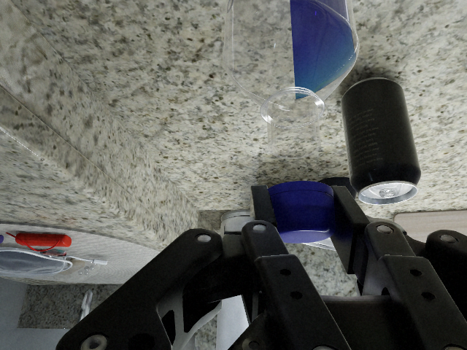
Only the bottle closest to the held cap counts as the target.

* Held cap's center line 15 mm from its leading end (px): (300, 226)
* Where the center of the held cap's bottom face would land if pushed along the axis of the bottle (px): (295, 142)
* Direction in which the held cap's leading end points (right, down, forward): [0.01, -0.92, 0.38]
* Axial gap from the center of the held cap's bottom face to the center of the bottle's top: 26 mm
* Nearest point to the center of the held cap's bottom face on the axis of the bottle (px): (296, 196)
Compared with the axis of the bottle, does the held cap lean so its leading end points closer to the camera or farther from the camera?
Closer
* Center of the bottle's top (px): (294, 146)
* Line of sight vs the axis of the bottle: 60.1 degrees
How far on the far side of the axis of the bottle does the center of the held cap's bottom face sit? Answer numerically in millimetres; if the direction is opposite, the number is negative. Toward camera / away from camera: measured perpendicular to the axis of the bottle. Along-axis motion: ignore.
-4
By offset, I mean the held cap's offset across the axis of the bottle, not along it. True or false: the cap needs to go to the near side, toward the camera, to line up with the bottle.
False
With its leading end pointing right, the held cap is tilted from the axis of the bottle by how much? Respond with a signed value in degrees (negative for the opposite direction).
-0.5
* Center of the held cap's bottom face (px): (297, 192)
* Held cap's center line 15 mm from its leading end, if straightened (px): (299, 225)
